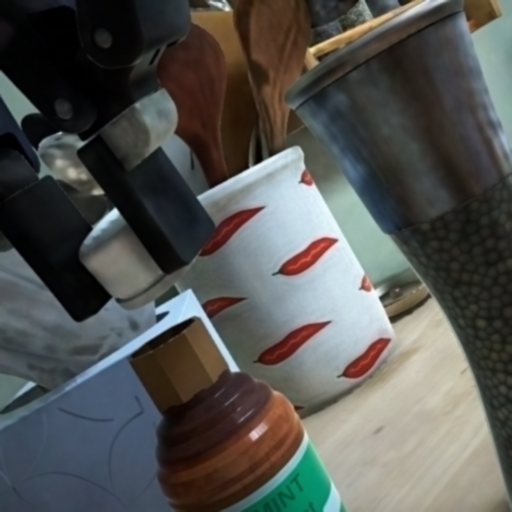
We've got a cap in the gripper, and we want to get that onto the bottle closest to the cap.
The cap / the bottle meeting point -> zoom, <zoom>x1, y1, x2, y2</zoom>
<zoom>60, 180, 290, 410</zoom>
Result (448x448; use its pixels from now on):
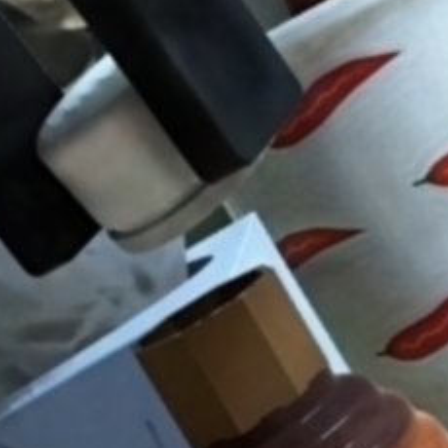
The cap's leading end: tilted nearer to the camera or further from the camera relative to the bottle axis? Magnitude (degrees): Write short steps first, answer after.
If it were straight, the cap would be seen about 87° from end-on
It's seen about 72° from end-on
Its rear end leans 87 - 72 = 15° nearer to the camera, so its leading end points further from the camera
So: 15 degrees further
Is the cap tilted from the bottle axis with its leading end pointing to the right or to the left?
Right
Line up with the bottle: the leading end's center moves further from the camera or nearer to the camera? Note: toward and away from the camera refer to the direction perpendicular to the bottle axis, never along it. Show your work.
Leading end at [201, 175], bottle at [200, 307]
Gap along the axis ≈ 16.8 mm
Pushed straight on, it lands at [260, 276]
Its miss has a component of 4.4 px nearer to the camera
Scale that way ≈ 1.0 px/mm
Offset = 4.4 / 1.0 = 4.4 mm
So: Further
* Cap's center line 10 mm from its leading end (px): [153, 126]
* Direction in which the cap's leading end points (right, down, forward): [0.61, 0.70, 0.39]
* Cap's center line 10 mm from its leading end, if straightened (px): [165, 115]
